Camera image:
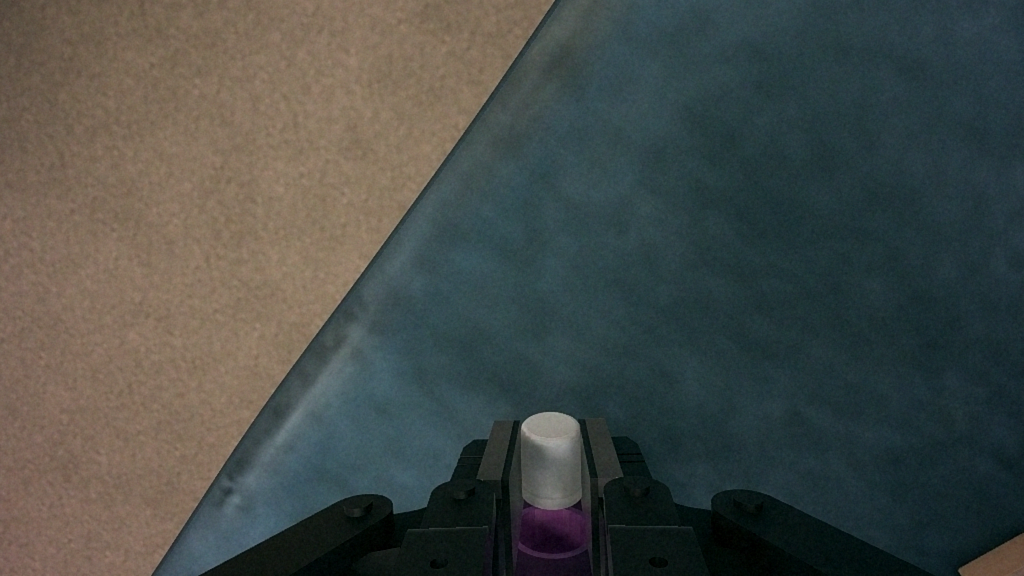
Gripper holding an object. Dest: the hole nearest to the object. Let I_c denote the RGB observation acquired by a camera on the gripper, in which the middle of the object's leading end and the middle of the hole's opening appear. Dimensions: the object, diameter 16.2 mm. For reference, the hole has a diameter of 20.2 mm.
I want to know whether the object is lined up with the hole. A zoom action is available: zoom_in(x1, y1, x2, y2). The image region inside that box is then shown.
zoom_in(490, 356, 710, 576)
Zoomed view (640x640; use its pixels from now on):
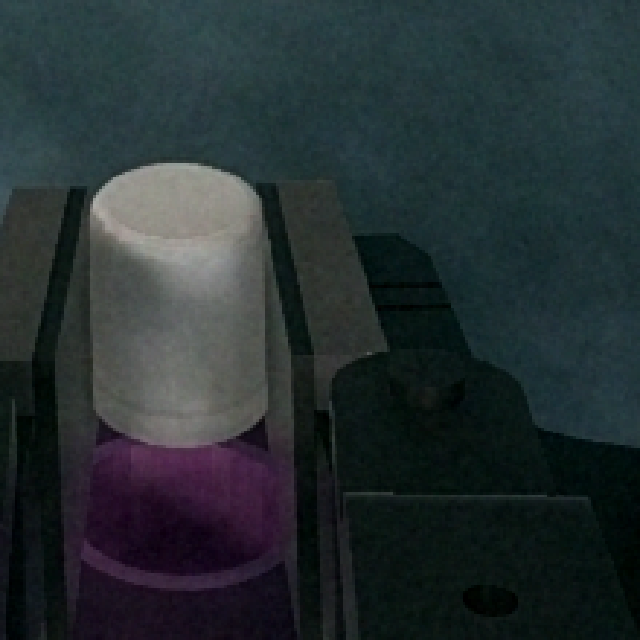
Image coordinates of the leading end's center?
(179, 388)
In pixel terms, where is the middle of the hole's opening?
(180, 503)
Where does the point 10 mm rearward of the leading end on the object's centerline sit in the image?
(178, 289)
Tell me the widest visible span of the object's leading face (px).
184
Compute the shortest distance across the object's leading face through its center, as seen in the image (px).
115
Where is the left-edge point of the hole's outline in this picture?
(70, 501)
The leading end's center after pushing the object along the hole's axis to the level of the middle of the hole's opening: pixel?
(181, 528)
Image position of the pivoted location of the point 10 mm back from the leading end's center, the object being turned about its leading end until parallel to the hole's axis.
(179, 284)
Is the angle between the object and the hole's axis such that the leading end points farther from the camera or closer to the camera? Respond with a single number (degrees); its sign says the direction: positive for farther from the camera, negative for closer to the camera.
5
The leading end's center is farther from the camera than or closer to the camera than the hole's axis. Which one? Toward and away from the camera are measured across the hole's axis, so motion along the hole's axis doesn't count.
Closer
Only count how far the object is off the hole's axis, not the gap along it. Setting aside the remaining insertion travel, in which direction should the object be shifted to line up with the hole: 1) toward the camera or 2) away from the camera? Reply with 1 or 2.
2
